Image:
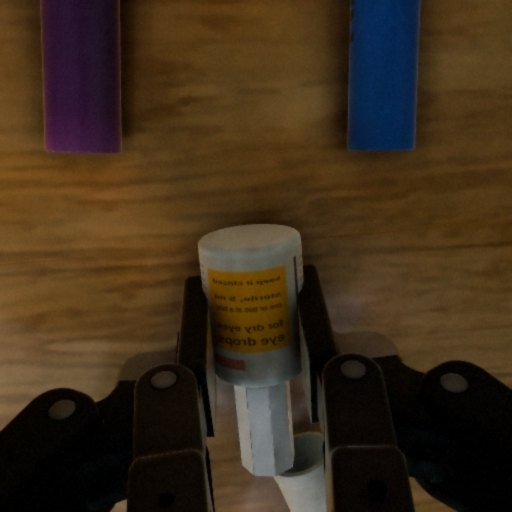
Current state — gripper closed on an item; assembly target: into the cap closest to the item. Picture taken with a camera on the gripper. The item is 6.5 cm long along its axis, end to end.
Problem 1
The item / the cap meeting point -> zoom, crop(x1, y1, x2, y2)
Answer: crop(110, 232, 390, 512)
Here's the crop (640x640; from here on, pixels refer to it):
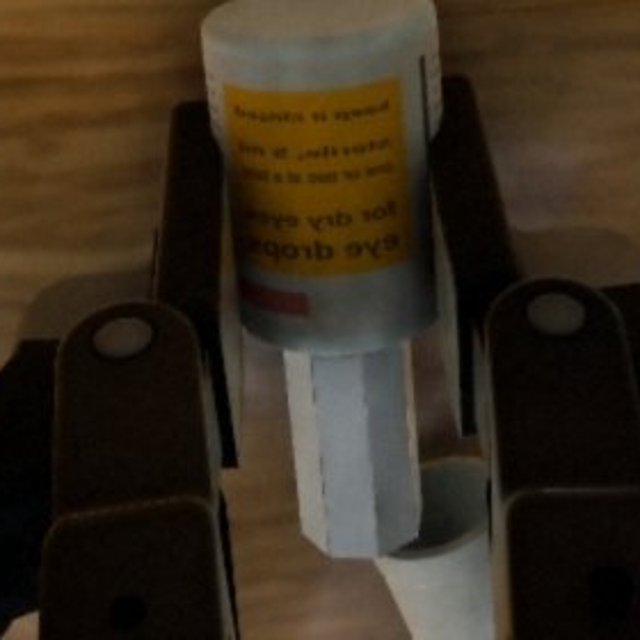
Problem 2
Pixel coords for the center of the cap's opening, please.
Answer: [434, 504]
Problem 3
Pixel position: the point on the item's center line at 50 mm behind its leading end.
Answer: [328, 136]
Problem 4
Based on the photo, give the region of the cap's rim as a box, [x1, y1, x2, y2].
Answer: [372, 462, 496, 550]
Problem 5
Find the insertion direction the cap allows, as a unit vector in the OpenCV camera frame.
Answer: [0.34, 0.90, 0.27]
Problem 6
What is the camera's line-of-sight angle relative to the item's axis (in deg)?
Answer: 54 degrees
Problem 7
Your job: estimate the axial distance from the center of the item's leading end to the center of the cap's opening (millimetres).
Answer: 4 mm
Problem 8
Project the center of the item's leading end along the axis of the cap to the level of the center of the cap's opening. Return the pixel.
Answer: [374, 549]
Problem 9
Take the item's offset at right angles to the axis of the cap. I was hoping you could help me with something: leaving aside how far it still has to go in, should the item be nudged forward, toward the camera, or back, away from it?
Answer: back
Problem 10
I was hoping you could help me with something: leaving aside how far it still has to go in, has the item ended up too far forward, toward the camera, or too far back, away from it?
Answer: forward
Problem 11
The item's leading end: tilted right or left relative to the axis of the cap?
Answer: left
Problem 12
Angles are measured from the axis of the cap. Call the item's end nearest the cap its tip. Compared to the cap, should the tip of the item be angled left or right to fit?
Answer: Right.
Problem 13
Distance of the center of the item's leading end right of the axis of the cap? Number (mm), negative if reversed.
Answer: -9
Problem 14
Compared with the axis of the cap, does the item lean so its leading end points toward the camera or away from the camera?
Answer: away
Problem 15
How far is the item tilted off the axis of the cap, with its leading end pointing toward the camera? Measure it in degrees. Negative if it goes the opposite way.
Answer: -3
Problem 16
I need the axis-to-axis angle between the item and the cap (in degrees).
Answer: 15 degrees
